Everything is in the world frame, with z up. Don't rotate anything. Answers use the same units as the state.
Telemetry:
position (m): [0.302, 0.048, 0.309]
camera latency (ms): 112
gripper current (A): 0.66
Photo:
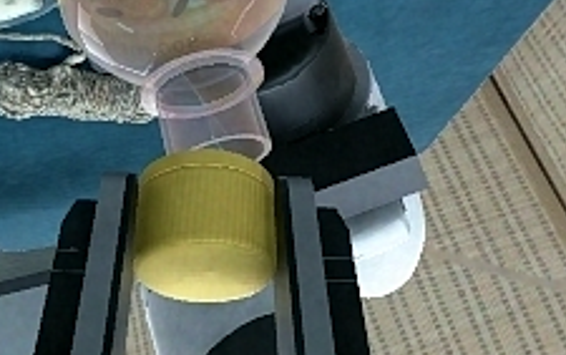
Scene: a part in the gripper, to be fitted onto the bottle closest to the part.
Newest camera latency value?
112 ms

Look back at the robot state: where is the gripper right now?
[0.302, 0.048, 0.309]
